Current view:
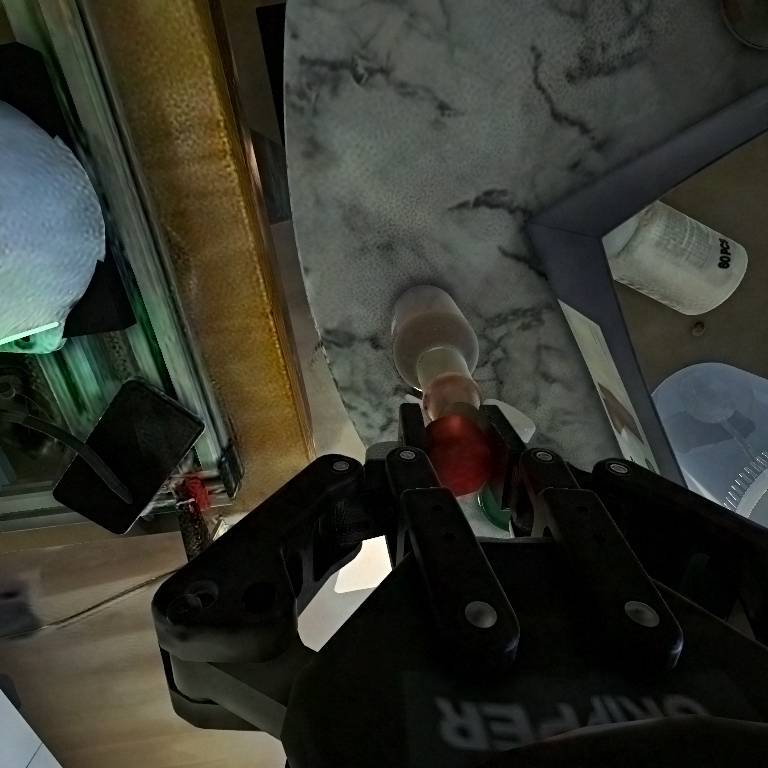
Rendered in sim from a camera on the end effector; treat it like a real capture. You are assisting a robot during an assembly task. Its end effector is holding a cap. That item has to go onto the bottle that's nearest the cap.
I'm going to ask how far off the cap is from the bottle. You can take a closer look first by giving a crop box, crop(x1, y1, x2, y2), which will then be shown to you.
crop(370, 360, 490, 480)
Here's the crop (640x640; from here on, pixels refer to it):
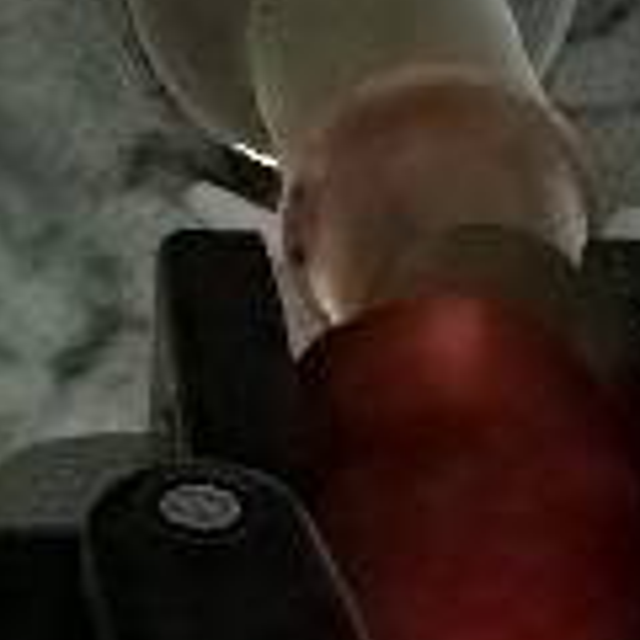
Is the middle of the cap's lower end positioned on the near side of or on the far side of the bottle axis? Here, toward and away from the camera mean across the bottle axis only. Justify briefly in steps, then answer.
Leading end at (427, 452), bottle at (476, 333)
Gap along the axis ≈ 18.4 mm
Pushed straight on, it lands at (395, 327)
Its miss has a component of 27.5 px to the near side
Scale that way ≈ 11.83 px/mm
Offset = 27.5 / 11.83 = 2.3 mm
Answer: near side
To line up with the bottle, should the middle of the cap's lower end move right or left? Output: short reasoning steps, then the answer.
Leading end at (427, 452), bottle at (476, 333)
Gap along the axis ≈ 18.4 mm
Pushed straight on, it lands at (395, 327)
Its miss has a component of 76.3 px left
Scale that way ≈ 13.44 px/mm
Offset = 76.3 / 13.44 = 5.7 mm
Answer: right
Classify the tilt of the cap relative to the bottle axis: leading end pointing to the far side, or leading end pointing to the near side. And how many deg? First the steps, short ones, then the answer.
Leading end at (427, 452)
10 mm back along its center line: (452, 540)
If it were straight, that would be at (448, 531)
The difference has a component of 9.4 px to the far side
At about 13.37 px/mm, that's 9.4 / 13.37 = 0.7 mm
Its tail end leans asin(0.7 / 10) = 4° that way, so its leading end points to the near side
Answer: near side, 4°
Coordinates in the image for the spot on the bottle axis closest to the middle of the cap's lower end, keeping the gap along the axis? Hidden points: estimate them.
(517, 458)
